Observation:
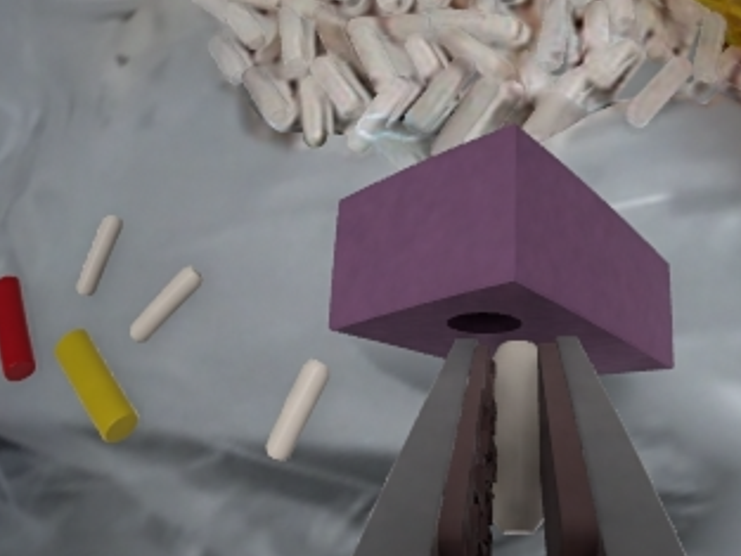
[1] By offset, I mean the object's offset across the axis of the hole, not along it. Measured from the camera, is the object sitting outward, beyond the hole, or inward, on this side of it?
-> Inward
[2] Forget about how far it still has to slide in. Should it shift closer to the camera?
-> No
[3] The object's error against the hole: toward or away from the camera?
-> Toward
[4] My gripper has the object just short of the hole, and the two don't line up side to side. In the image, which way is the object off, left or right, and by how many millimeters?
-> Right, 6 mm
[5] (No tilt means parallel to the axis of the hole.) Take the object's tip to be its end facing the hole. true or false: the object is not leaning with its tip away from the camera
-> false
